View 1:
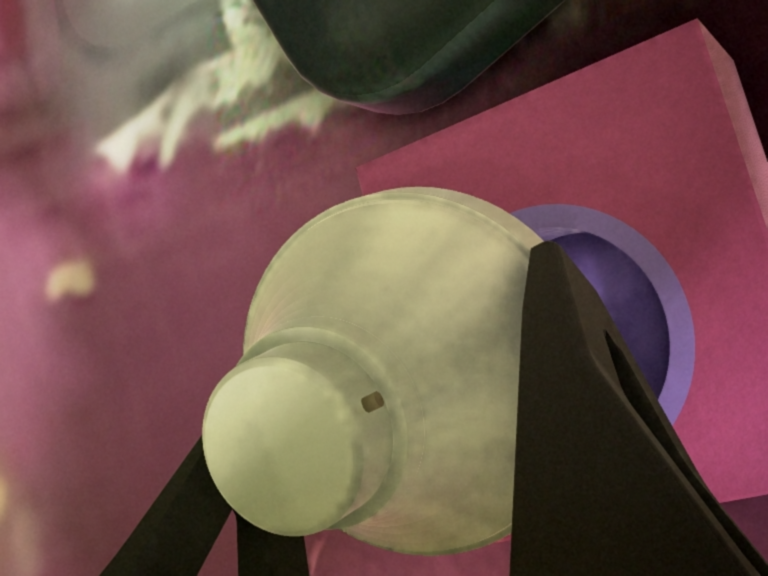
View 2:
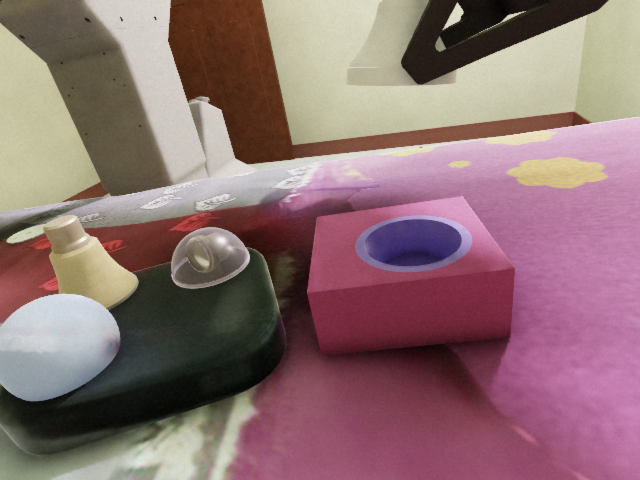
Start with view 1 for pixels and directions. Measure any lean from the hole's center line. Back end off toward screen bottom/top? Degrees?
Toward screen bottom, 8°
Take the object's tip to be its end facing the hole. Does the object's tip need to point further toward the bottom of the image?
Yes
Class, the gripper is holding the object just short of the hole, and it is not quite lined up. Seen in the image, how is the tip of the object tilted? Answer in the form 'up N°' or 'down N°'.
up 8°
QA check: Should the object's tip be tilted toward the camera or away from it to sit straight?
The tip should be tilted 5° toward the camera.
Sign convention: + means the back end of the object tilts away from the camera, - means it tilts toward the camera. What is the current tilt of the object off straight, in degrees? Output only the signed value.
-5
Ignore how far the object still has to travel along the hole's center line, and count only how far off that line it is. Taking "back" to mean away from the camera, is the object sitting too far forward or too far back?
too far forward
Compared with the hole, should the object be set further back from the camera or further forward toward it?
Further back
